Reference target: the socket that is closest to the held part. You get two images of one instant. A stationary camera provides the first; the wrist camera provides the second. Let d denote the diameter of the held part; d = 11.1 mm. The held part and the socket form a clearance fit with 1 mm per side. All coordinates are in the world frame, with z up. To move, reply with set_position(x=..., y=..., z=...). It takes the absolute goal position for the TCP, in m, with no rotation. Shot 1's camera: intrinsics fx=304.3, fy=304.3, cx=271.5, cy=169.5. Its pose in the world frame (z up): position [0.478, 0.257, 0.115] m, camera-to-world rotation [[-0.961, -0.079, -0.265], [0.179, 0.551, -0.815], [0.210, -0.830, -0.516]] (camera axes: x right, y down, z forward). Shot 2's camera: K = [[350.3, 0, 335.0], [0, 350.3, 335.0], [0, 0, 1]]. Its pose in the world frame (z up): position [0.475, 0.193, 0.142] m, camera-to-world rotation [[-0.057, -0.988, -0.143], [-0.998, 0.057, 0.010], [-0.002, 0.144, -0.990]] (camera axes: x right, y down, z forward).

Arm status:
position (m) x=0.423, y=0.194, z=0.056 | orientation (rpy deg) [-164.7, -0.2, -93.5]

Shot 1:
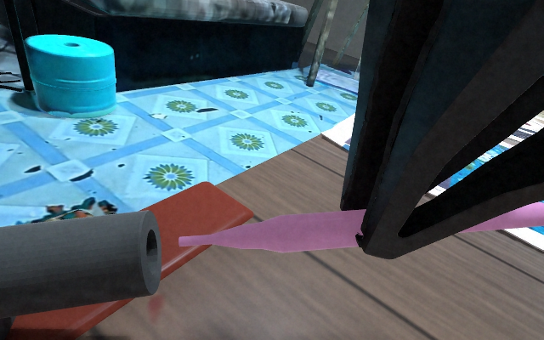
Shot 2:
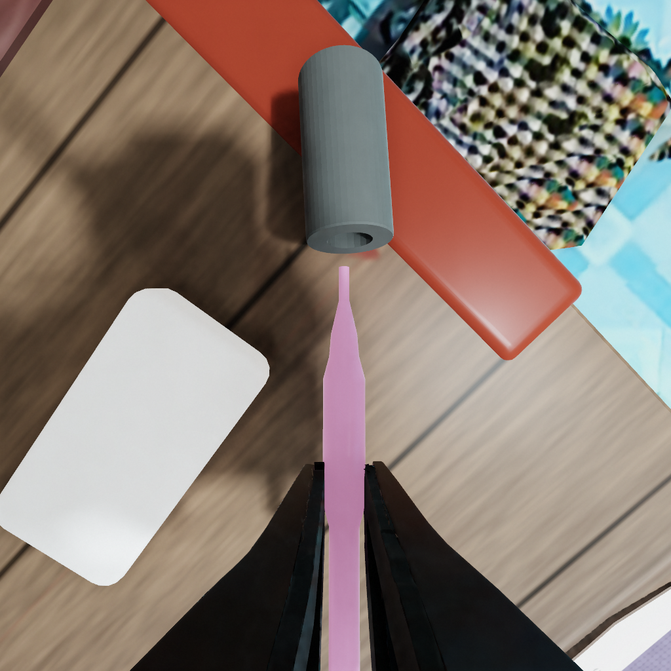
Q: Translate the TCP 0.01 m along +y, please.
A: set_position(x=0.423, y=0.204, z=0.056)
